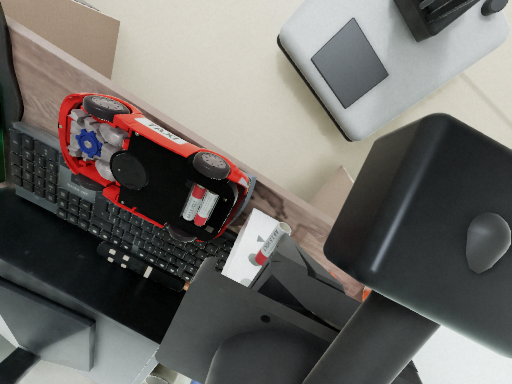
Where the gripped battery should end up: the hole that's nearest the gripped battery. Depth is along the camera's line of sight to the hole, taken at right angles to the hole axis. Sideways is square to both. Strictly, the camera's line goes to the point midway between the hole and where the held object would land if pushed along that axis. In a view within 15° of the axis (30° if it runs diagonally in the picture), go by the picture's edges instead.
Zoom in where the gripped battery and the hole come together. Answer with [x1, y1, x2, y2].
[200, 190, 300, 290]
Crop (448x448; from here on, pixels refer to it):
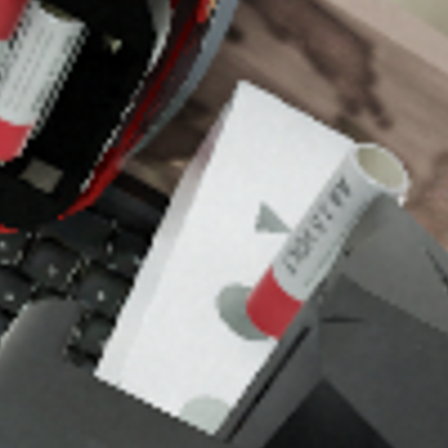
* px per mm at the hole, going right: 4.4
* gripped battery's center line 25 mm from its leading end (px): [321, 246]
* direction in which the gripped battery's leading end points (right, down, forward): [-0.44, 0.77, 0.46]
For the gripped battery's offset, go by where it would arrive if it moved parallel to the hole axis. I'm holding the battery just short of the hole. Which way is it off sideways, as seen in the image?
Right.
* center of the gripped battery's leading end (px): [269, 318]
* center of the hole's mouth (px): [246, 311]
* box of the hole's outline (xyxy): [216, 283, 276, 341]
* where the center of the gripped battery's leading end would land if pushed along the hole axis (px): [262, 327]
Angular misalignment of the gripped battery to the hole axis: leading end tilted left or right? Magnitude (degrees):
1 deg right
